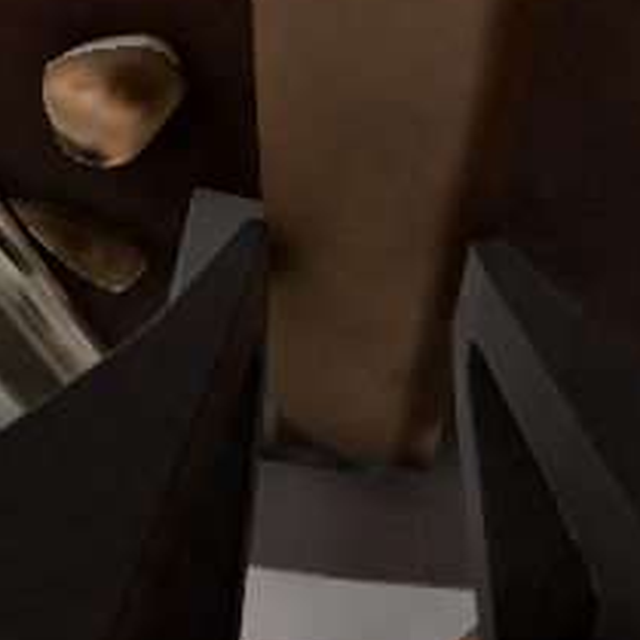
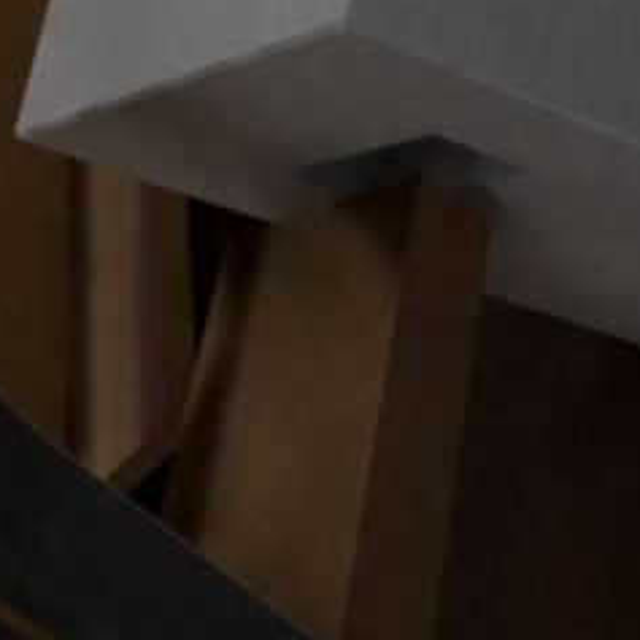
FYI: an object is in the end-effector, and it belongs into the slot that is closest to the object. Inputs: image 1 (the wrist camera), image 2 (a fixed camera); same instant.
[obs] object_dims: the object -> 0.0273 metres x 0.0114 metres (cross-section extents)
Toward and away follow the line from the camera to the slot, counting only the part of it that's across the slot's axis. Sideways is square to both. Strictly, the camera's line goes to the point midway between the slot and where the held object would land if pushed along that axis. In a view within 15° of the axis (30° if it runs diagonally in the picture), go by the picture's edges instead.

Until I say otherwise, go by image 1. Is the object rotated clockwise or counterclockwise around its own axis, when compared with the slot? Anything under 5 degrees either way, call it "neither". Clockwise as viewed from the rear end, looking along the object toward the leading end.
Clockwise
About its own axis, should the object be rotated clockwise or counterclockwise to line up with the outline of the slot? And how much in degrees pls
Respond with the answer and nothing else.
Counterclockwise, 11.4 degrees
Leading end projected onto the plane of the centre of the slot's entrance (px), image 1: x=349, y=449
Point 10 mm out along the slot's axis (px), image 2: x=385, y=265
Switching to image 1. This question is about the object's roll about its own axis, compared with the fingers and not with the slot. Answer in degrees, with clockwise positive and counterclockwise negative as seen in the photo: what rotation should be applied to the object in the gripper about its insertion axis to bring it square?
-12.4°
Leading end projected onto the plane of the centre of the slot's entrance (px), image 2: x=367, y=176
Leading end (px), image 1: x=359, y=431
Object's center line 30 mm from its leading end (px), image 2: x=305, y=500
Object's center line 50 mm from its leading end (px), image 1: x=375, y=272
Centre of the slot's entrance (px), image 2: x=402, y=172
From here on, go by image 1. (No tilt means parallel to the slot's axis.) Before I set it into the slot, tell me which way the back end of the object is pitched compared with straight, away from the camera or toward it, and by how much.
Toward the camera by 13.6°
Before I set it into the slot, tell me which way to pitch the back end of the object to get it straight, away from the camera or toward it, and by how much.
Away from the camera by 13.6°
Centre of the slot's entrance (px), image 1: x=321, y=441
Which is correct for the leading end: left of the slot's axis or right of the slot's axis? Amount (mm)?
Right, 5.3 mm
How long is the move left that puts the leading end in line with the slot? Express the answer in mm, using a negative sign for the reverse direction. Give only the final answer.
5.3
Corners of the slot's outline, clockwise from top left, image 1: x=248, y=402, x=393, y=426, x=395, y=479, x=243, y=456
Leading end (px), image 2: x=356, y=232
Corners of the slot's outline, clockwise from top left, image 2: x=281, y=172, x=434, y=133, x=532, y=171, x=375, y=205
